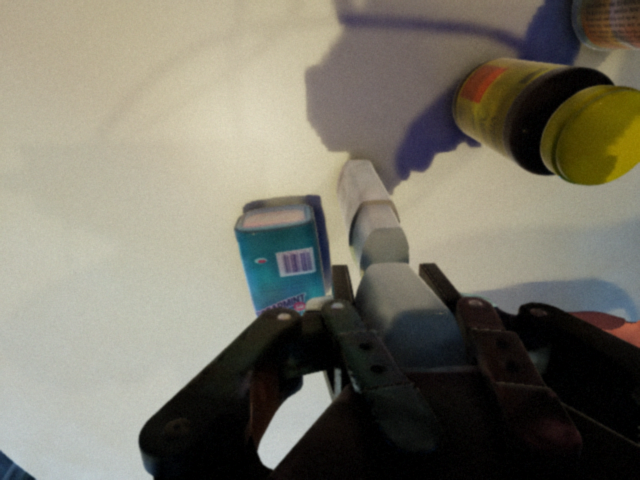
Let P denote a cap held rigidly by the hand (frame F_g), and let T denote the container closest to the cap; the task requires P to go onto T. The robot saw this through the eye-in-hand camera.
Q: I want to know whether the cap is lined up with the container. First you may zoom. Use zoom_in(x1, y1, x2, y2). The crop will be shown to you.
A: zoom_in(270, 170, 530, 430)
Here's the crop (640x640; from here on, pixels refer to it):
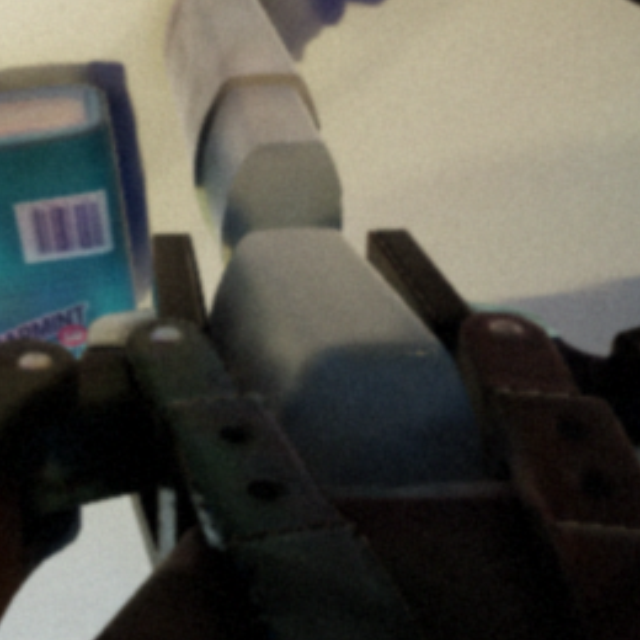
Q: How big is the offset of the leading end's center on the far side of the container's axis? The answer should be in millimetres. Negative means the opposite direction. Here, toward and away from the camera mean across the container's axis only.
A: 1.0
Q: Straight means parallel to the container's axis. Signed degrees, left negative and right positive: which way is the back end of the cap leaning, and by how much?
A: +6°
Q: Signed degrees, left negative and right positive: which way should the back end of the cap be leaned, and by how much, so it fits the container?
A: -6°
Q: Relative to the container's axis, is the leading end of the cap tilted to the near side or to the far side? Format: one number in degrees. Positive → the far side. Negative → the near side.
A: 15
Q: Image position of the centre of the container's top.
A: (282, 229)
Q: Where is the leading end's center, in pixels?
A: (288, 355)
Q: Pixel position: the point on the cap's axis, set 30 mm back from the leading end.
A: (339, 454)
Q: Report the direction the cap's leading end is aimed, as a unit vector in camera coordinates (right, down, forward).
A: [-0.05, -0.25, 0.97]
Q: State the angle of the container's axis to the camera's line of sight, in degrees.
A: 36°
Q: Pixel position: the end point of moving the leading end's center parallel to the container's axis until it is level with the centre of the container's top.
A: (253, 242)
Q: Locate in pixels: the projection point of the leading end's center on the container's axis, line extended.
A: (322, 340)
